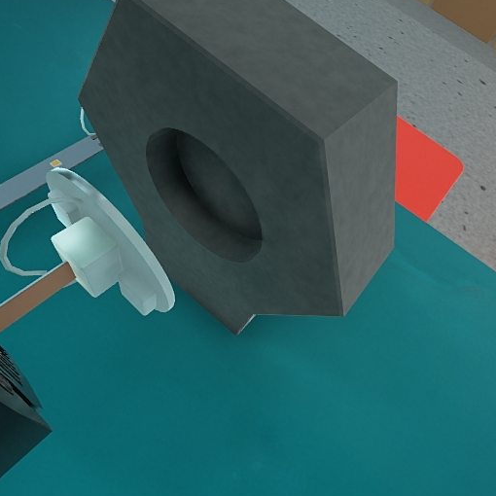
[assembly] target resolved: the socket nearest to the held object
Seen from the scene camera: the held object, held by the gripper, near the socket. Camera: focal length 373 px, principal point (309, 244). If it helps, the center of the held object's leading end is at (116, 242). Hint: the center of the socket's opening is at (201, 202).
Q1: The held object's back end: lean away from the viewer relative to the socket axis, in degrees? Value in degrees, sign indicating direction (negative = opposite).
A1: 2.8
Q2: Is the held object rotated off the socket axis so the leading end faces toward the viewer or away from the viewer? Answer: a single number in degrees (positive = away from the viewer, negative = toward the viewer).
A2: -2.8
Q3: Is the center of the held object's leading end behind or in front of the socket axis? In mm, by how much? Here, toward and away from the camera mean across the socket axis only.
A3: behind, 2.8 mm
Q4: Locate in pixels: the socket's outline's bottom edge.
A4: (248, 262)
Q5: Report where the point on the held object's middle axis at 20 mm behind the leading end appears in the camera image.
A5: (35, 296)
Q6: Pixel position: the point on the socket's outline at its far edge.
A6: (175, 219)
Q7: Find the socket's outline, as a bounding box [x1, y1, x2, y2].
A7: [146, 127, 261, 262]
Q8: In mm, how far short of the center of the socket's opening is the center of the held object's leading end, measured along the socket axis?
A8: 24.0 mm
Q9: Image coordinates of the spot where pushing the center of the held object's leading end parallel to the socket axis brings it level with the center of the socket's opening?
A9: (189, 193)
